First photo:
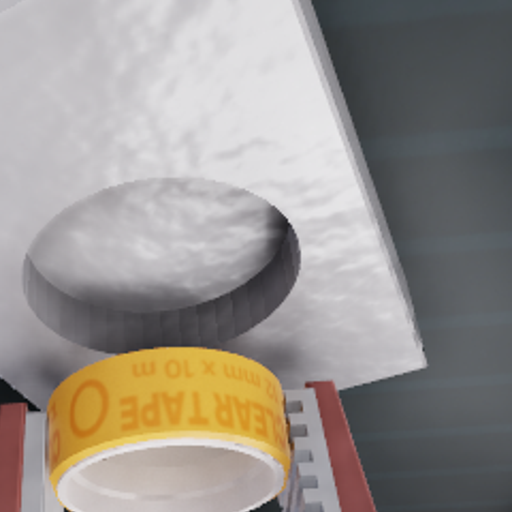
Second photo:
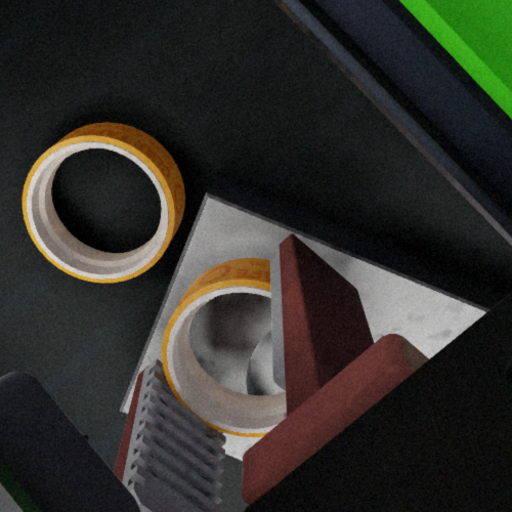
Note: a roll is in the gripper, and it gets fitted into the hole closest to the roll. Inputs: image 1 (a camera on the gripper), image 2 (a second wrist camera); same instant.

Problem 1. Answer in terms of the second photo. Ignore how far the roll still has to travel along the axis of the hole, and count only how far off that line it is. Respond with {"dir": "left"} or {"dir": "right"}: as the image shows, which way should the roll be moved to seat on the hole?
{"dir": "right"}
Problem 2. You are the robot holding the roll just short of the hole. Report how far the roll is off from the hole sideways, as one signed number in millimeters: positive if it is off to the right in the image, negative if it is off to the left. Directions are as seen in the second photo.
-16.8 mm
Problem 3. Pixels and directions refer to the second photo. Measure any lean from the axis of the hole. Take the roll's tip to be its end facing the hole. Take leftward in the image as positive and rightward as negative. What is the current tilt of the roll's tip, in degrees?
-2°
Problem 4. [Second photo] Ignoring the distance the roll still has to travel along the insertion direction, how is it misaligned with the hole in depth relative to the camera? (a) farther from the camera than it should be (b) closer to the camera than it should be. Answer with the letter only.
b
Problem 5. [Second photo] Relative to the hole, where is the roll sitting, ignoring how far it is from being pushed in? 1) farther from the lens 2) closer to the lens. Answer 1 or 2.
2
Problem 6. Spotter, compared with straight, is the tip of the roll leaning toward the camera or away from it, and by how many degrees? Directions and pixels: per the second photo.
Away from the camera, 2°
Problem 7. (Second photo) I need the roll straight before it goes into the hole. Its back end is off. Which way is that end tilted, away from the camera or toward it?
Toward the camera.
